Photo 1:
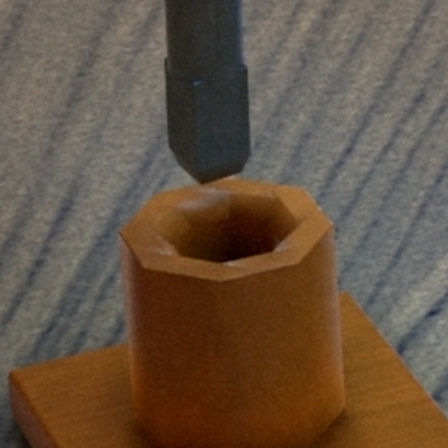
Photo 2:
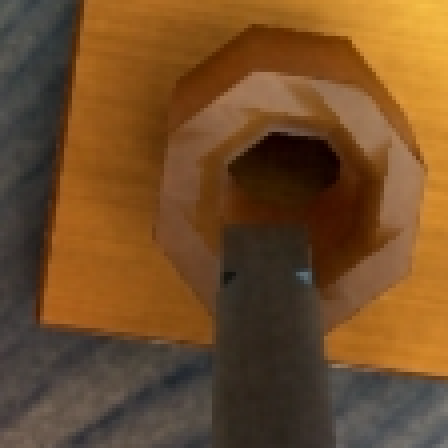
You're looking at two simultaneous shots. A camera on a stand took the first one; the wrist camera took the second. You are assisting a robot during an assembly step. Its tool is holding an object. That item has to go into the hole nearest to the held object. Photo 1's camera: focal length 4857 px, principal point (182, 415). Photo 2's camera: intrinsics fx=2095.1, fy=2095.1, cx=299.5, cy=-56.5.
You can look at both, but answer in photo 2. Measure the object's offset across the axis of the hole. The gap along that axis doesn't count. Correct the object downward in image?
No
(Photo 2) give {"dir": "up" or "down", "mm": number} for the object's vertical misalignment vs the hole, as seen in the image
{"dir": "down", "mm": 2}
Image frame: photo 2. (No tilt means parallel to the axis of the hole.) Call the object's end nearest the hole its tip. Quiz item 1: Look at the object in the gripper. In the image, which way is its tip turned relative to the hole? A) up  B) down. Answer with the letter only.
A
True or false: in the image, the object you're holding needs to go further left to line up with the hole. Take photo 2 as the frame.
False
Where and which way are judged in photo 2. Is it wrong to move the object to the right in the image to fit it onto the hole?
No
